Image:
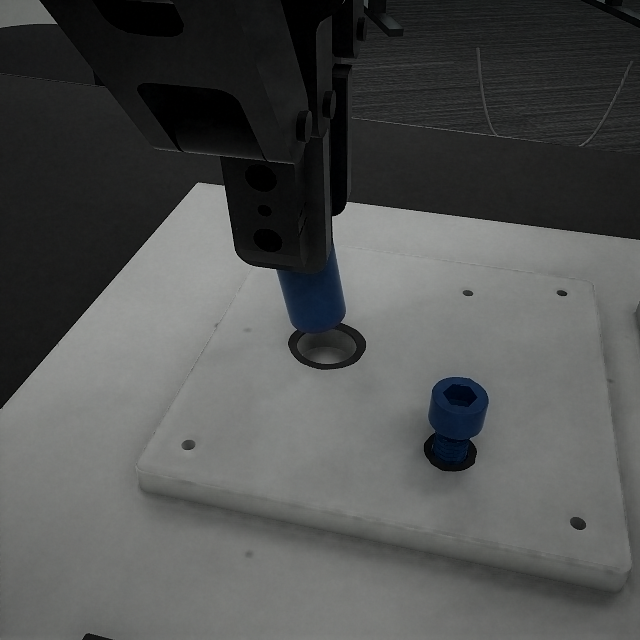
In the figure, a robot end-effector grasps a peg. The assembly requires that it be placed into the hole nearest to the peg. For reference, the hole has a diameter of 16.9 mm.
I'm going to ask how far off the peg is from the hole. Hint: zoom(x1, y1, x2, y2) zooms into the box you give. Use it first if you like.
zoom(220, 240, 370, 390)
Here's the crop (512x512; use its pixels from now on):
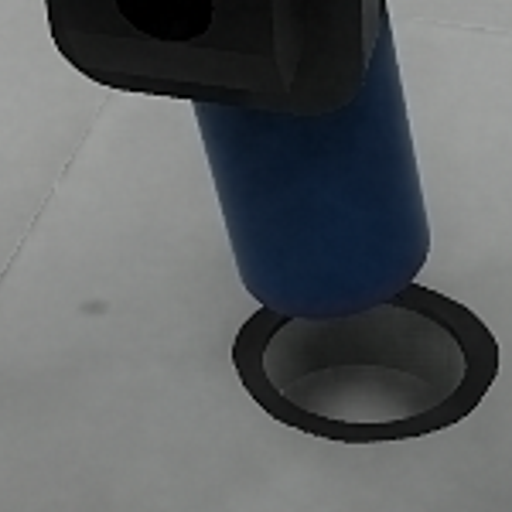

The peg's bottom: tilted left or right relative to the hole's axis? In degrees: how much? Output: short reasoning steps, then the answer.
Bottom at (334, 252)
10 mm back along its center line: (313, 163)
If it were straight, that would be at (336, 150)
The difference has a component of 22.5 px left
At about 12.69 px/mm, that's 22.5 / 12.69 = 1.8 mm
Its tail end leans asin(1.8 / 10) = 10° that way, so its bottom points right
=> Right, 10°

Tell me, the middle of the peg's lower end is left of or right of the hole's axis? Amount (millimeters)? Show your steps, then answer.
Bottom at (334, 252), hole at (364, 356)
Gap along the axis ≈ 9.8 mm
Pushed straight in, it lands at (332, 345)
Its miss has a component of 32.8 px left
Scale that way ≈ 11.92 px/mm
Offset = 32.8 / 11.92 = 2.8 mm
=> Left, 2.8 mm

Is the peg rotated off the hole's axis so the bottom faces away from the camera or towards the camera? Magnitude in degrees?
Away, 8°

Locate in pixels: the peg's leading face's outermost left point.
(238, 261)

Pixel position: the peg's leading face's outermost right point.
(431, 242)

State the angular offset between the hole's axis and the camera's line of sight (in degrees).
51°

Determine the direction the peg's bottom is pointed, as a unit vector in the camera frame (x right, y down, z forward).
[0.16, 0.70, 0.70]

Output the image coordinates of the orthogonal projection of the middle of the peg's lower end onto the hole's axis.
(367, 262)
